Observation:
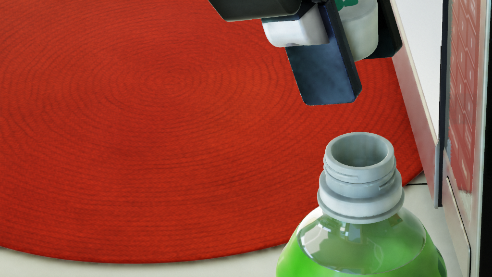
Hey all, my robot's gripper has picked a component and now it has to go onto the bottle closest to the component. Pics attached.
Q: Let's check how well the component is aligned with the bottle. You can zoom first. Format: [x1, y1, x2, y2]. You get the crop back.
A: [180, 0, 410, 230]
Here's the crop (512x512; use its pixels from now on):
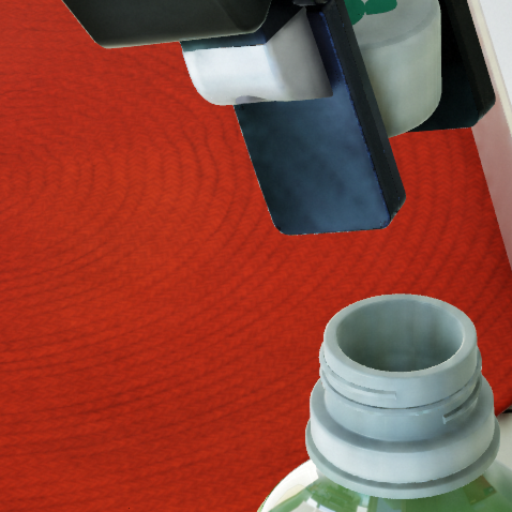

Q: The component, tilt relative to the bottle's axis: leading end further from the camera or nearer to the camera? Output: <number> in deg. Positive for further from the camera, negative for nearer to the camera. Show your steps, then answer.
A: If it were straight, the component would be seen about 60° from end-on
It's seen about 60° from end-on
Its top leans 60 - 60 = 0°
Answer: 0

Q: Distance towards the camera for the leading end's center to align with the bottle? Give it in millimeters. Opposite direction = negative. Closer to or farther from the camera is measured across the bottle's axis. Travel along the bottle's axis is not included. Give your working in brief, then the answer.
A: Leading end at [347, 99], bottle at [400, 334]
Gap along the axis ≈ 43.2 mm
Pushed straight on, it lands at [350, 325]
Its miss has a component of 9.6 px further from the camera
Scale that way ≈ 3.37 px/mm
Offset = 9.6 / 3.37 = 2.8 mm
Answer: 2.8

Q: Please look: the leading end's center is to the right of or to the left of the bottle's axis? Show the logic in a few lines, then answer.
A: Leading end at [347, 99], bottle at [400, 334]
Gap along the axis ≈ 43.2 mm
Pushed straight on, it lands at [350, 325]
Its miss has a component of 49.5 px to the left
Scale that way ≈ 6.08 px/mm
Offset = 49.5 / 6.08 = 8.1 mm
Answer: left
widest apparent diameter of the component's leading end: 188 px
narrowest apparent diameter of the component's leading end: 94 px
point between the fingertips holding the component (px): [389, 169]
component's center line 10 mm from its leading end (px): [346, 44]
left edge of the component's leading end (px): [253, 101]
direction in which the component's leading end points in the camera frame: [0.04, 0.84, 0.55]
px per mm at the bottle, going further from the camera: 3.4
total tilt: 0°
